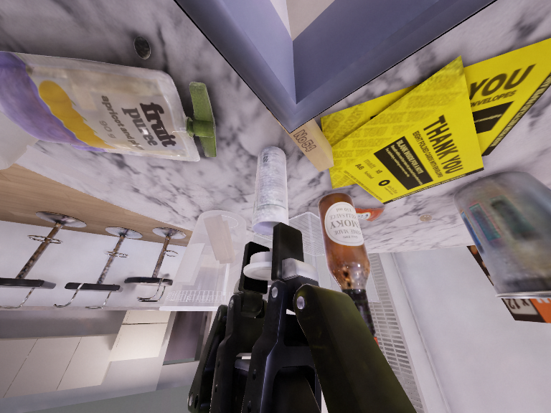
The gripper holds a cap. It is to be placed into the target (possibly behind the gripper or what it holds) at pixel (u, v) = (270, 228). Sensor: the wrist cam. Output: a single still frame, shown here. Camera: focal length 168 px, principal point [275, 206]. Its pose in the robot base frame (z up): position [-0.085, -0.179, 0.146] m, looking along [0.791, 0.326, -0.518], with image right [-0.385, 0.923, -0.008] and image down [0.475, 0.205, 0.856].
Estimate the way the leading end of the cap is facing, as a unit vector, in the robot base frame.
[0.10, 0.04, -0.99]
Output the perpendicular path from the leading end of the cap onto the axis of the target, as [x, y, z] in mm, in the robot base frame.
[0.6, 0.2, 0.0]
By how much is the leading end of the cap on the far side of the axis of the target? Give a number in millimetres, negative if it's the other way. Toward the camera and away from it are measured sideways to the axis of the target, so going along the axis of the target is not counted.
-0.6
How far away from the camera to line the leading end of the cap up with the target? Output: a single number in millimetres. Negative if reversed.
0.6
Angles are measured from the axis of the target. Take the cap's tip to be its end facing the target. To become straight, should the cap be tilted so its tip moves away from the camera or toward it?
It should be tilted so its tip moves toward the camera.
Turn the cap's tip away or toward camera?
toward
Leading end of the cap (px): [269, 258]
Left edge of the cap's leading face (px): [250, 258]
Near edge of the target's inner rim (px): [270, 221]
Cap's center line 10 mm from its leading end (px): [269, 273]
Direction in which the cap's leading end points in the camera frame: [0.01, -0.80, 0.61]
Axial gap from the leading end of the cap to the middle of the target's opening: 23.9 mm
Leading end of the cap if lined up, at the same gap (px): [269, 259]
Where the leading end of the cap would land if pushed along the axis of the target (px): [270, 228]
